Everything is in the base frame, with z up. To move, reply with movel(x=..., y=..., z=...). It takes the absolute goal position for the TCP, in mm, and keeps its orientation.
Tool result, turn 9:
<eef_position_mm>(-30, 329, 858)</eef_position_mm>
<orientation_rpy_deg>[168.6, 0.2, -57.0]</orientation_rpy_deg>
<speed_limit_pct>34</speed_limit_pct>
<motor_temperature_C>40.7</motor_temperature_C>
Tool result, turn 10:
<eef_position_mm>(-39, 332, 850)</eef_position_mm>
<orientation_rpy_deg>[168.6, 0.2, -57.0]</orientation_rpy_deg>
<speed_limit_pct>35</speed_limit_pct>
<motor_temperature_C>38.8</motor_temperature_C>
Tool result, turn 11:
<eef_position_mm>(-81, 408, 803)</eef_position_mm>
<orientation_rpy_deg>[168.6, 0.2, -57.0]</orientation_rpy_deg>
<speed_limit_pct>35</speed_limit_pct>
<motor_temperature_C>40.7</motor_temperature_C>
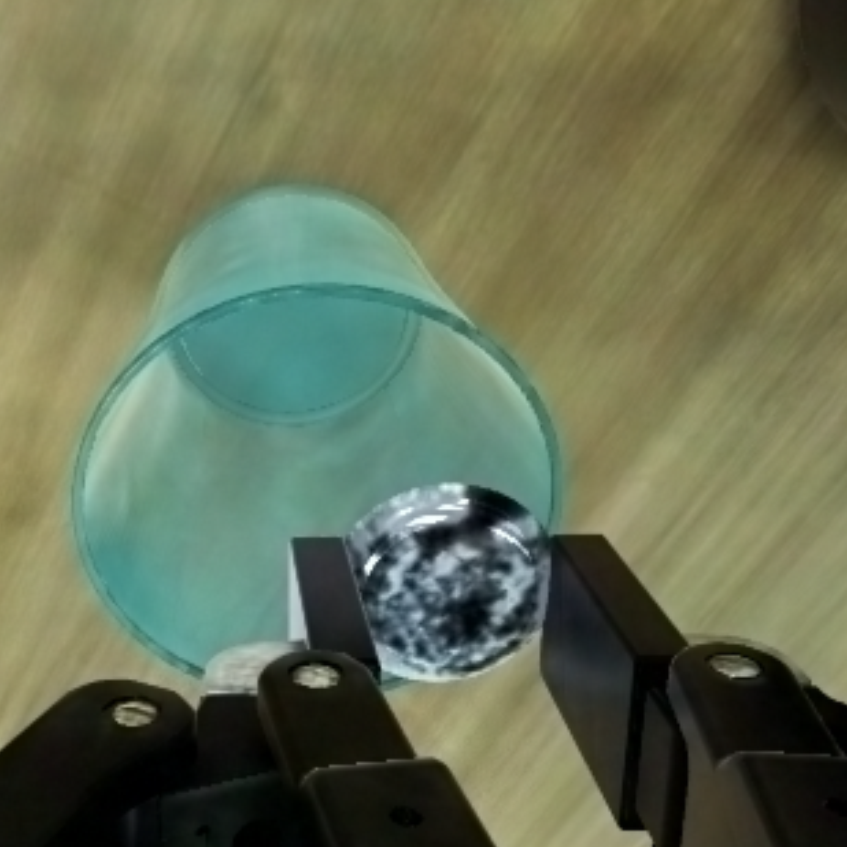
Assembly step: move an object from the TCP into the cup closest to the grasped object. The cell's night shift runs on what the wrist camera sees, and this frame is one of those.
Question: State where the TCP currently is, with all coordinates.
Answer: (-81, 408, 803)
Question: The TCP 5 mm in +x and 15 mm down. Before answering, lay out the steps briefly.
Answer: Now at (-81, 408, 803)
Move by (5, 0, -15)
x: -81 + 5 = -76
y: 408 + 0 = 408
z: 803 - 15 = 788
So: movel(x=-76, y=408, z=788)
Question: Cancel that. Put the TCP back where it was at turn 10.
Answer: movel(x=-39, y=332, z=850)
